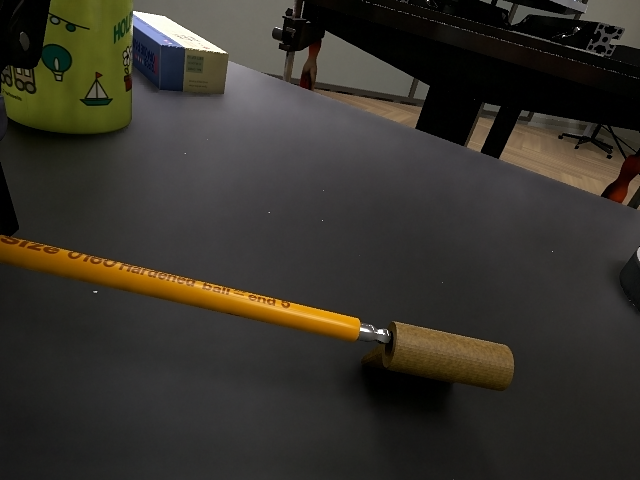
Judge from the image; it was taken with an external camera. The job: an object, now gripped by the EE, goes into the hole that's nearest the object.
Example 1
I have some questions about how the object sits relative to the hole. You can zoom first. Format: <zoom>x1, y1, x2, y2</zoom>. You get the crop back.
<zoom>300, 290, 400, 390</zoom>
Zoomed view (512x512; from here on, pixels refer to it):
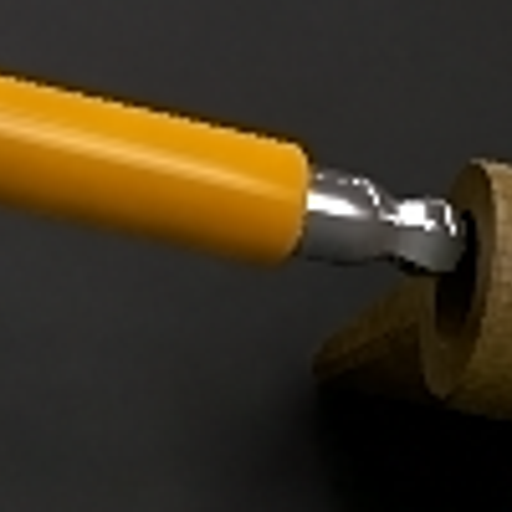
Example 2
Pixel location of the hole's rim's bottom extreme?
[444, 347]
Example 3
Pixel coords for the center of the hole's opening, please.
[456, 278]
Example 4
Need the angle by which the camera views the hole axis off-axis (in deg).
74
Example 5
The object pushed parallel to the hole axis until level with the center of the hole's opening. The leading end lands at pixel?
[471, 248]
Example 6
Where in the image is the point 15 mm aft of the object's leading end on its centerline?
[232, 194]
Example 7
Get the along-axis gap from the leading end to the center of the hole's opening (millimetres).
1.0
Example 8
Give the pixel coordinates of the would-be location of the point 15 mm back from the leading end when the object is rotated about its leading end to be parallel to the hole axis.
[226, 197]
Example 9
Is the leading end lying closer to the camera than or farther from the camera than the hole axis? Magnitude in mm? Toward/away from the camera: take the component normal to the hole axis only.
2.2 mm closer
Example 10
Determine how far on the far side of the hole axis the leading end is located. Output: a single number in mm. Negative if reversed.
-2.2
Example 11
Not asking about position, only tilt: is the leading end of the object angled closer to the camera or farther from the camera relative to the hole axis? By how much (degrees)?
5 deg farther
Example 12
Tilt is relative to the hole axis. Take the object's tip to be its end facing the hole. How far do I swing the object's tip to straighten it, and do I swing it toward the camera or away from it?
5°, toward the camera
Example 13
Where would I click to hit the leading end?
[455, 244]
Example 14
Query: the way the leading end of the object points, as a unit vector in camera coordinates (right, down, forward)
[0.95, 0.25, 0.17]
